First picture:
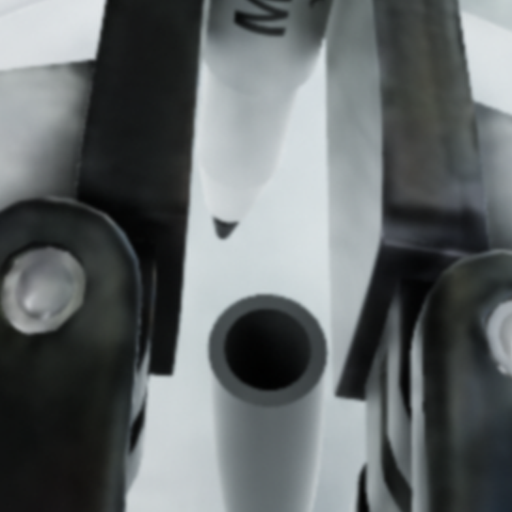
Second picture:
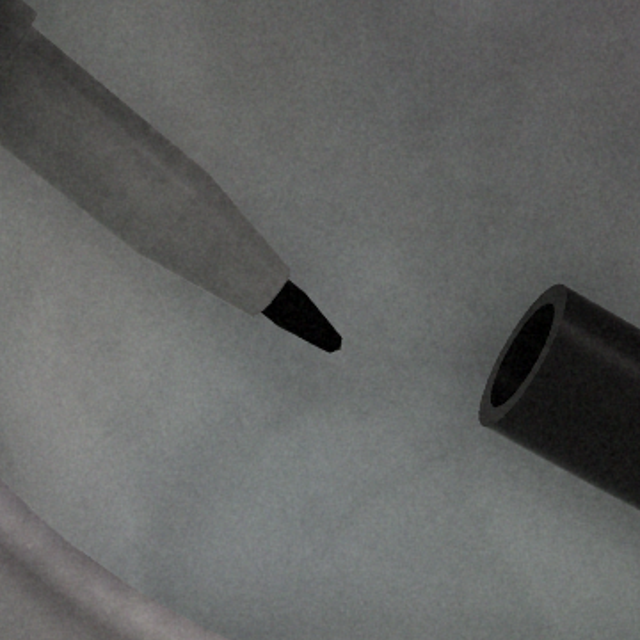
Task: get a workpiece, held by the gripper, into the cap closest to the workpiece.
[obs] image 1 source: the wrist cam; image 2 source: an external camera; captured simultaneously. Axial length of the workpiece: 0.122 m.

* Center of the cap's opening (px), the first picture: (267, 348)
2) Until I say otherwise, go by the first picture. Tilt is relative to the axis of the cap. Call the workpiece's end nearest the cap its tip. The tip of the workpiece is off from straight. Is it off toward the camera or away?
away
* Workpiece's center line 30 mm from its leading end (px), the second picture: (43, 107)
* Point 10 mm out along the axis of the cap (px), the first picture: (267, 294)
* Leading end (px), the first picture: (222, 234)
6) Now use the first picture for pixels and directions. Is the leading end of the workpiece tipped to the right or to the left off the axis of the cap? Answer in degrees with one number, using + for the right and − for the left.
-6.4
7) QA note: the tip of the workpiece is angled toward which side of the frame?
Left
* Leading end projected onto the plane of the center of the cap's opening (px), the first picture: (224, 307)
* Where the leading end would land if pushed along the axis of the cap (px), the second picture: (484, 429)
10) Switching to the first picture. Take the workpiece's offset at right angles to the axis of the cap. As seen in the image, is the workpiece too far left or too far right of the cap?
Too far left
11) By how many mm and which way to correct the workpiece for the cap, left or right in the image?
5 mm right
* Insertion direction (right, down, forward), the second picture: [0.86, 0.48, 0.18]
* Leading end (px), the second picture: (340, 349)
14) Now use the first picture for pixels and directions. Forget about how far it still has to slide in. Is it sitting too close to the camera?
No
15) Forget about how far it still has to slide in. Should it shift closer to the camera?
Yes
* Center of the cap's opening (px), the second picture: (522, 355)
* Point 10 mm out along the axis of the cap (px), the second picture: (415, 294)
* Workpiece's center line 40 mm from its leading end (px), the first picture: (265, 10)
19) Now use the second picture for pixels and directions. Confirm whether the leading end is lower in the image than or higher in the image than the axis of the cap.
Lower
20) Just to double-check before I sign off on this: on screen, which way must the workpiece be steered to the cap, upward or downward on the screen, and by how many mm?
Upward, 7 mm
